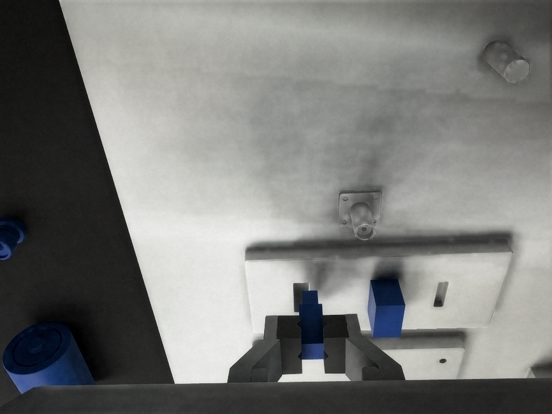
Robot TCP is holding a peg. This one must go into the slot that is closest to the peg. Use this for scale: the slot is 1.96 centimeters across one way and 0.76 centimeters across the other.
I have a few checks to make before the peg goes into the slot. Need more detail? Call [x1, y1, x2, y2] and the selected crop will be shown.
[230, 270, 350, 390]
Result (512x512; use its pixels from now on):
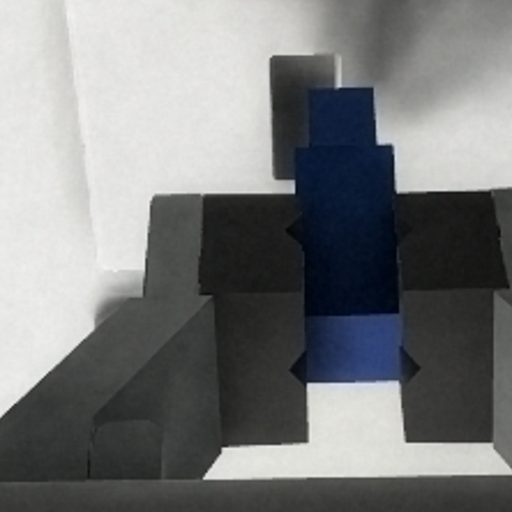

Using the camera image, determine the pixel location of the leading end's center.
(342, 151)

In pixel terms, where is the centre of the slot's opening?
(306, 119)

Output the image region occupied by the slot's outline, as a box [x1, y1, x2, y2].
[268, 54, 341, 180]

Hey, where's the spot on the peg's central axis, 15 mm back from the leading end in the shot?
(348, 264)

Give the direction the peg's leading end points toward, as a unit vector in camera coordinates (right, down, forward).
[0.02, -0.56, 0.82]

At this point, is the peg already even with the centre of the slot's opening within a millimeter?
no

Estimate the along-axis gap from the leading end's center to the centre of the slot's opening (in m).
0.008

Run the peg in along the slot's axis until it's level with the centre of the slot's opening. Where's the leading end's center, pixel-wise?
(338, 93)

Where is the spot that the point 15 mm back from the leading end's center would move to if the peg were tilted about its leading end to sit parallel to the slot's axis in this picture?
(350, 267)

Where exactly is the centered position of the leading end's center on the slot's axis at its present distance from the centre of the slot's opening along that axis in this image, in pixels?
(309, 177)

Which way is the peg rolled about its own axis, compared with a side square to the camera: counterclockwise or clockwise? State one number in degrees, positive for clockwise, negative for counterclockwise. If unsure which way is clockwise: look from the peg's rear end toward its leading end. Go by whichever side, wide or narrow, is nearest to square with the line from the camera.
0.4

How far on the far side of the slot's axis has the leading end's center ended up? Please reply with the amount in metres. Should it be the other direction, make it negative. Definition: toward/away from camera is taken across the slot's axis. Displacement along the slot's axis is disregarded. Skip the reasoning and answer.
-0.004

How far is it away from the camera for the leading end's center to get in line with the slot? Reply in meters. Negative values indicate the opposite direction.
0.004

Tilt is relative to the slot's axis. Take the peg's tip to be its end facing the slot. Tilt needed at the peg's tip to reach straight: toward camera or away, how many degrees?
Toward, 1.7°

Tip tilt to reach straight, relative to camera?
1.7° toward the camera.

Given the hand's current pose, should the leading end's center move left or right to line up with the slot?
left

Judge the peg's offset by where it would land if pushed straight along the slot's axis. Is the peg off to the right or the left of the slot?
It's off to the right.

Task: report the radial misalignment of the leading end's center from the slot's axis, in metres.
0.005
